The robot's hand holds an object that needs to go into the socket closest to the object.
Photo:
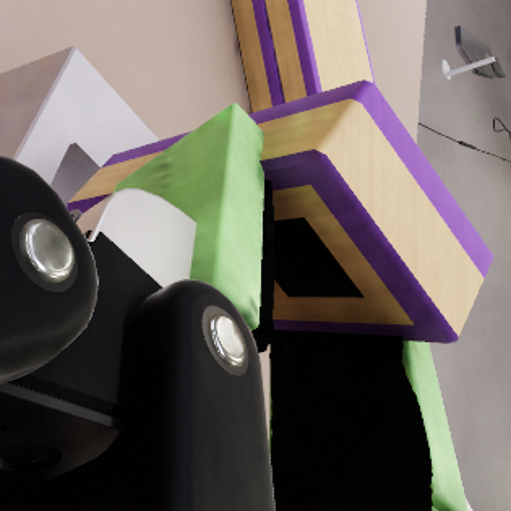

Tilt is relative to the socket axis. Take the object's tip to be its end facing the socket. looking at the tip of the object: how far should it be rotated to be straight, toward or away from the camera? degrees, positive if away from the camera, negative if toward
-16°
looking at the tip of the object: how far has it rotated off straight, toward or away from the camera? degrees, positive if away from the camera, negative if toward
+16°
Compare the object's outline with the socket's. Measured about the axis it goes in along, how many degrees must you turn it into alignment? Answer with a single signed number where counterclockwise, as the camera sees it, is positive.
+13 degrees
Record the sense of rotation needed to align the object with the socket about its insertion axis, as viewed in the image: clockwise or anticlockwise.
anticlockwise
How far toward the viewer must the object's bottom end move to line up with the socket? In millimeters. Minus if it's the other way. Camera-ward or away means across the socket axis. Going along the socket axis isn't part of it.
-0.3
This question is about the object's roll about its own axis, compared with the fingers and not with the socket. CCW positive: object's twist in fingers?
-8°
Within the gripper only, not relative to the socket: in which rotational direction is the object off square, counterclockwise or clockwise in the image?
Clockwise
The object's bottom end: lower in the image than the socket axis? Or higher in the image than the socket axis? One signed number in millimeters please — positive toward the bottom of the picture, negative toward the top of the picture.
3.1
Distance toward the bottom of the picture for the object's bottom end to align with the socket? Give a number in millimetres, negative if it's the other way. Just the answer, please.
-3.1
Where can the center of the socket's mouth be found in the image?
(109, 228)
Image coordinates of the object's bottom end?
(138, 239)
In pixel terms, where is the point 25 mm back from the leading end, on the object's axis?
(219, 231)
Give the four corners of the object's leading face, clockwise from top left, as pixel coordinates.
(113, 152), (207, 269), (163, 329), (61, 207)
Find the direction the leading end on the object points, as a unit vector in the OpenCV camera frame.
[-0.56, 0.22, 0.80]
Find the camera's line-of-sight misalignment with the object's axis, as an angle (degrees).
33
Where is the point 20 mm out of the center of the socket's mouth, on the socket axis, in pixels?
(188, 215)
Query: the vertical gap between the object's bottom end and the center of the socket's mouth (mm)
7.5
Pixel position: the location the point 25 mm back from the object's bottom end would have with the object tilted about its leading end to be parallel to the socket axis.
(247, 224)
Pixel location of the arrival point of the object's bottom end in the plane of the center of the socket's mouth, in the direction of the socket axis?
(110, 243)
